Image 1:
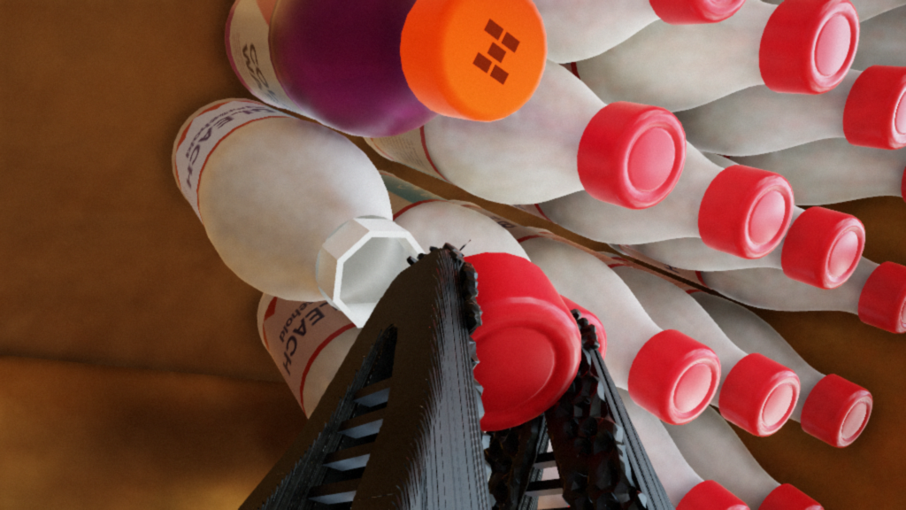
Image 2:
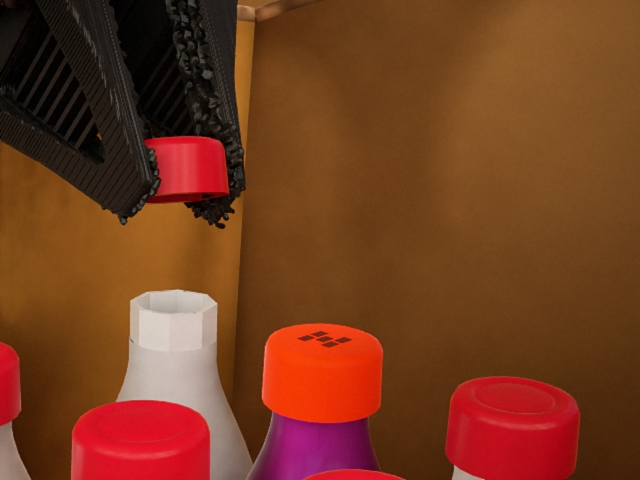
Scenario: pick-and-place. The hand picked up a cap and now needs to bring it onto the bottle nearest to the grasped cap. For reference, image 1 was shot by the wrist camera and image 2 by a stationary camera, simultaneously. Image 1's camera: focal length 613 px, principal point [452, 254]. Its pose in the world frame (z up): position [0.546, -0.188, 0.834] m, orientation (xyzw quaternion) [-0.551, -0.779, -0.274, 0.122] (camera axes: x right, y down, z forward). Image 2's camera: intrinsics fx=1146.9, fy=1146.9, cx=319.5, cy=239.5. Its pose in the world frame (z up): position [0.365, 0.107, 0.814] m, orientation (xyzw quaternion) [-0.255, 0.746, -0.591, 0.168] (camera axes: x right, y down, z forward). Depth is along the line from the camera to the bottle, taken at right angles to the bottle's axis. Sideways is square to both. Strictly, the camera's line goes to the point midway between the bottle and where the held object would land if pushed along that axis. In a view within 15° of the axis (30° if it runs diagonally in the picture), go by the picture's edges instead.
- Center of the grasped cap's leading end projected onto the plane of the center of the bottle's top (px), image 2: [172, 309]
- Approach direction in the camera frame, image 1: [-0.49, -0.29, 0.82]
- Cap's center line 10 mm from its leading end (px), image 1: [497, 355]
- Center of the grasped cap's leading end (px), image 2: [174, 198]

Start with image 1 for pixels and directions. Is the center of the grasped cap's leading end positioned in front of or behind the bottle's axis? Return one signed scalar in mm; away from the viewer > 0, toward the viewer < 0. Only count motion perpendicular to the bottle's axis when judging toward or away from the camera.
3.4

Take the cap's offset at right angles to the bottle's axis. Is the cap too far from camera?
Yes

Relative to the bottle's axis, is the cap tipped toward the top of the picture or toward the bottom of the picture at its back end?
Down

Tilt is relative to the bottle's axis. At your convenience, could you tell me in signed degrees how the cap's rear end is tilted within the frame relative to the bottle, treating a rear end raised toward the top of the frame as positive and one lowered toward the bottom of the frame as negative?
-18.2°
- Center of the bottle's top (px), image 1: [383, 279]
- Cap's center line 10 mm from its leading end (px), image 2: [171, 161]
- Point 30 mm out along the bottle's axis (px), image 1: [449, 333]
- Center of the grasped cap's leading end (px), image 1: [481, 321]
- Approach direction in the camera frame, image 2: [-0.05, 0.97, 0.24]
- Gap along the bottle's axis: 31.1 mm

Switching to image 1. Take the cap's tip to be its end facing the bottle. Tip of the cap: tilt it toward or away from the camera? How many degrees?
Toward, 3.5°

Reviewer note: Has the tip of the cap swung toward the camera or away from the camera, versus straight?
The tip has swung 3.5° away from the camera.
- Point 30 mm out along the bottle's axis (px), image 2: [176, 197]
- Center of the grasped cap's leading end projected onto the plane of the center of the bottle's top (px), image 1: [408, 268]
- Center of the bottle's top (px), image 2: [174, 302]

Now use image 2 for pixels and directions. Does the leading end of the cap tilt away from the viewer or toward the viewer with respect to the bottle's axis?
Toward

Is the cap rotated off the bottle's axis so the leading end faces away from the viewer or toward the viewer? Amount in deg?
Toward, 17.7°
